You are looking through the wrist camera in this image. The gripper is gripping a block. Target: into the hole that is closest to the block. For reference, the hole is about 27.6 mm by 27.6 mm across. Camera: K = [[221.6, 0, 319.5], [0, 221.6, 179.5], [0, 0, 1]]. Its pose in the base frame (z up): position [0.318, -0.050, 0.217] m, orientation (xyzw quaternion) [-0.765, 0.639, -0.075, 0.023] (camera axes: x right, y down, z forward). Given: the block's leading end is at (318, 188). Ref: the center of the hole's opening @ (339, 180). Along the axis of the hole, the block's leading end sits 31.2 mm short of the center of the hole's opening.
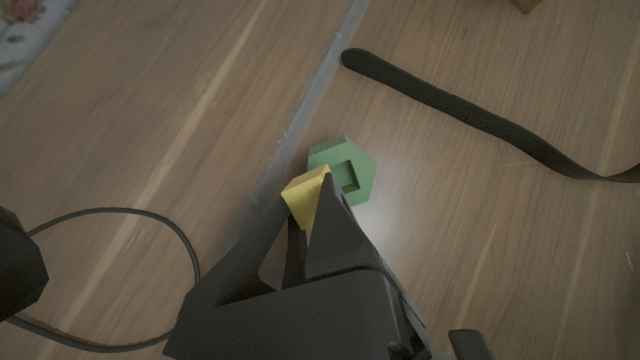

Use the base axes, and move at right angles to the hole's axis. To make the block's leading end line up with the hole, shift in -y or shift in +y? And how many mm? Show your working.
Move right ≈ 15.7 mm, along [0.22, -0.96, 0.14]
Move away from the camera ≈ 8.6 mm, along [-0.83, -0.26, -0.50]
y: 15.7 × -0.96 + 8.6 × -0.26 = -17.3 mm
Final answer: -y, 17.3 mm
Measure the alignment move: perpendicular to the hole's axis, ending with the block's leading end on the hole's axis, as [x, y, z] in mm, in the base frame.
[-3.5, -17.4, -2.1]
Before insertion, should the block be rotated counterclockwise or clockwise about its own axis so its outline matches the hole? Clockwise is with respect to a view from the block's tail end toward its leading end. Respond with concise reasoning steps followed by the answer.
Across its leading end, its midline runs from (309, 170) to (327, 204)
Matched to the hole, that would run from (311, 170) to (325, 205)
So it's rolled about 6° counterclockwise
Final answer: Clockwise
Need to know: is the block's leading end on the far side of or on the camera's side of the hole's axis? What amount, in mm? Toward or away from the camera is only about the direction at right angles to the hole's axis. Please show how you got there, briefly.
Leading end at (318, 188), hole at (339, 180)
Gap along the axis ≈ 31.2 mm
Pushed straight in, it lands at (319, 171)
Its miss has a component of 9.8 px towards the camera
Scale that way ≈ 1.15 px/mm
Offset = 9.8 / 1.15 = 8.5 mm
Final answer: Camera's side, 8.5 mm
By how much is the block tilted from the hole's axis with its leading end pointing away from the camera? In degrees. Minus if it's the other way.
5
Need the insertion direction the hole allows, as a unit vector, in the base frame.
[0.52, 0.00, -0.86]
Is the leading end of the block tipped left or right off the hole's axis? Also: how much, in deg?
Right, 9°
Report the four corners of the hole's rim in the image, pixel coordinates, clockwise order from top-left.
(317, 171), (350, 159), (360, 188), (329, 199)
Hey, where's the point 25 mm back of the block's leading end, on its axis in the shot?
(310, 203)
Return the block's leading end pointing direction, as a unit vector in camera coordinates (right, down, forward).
[0.17, -0.32, 0.93]
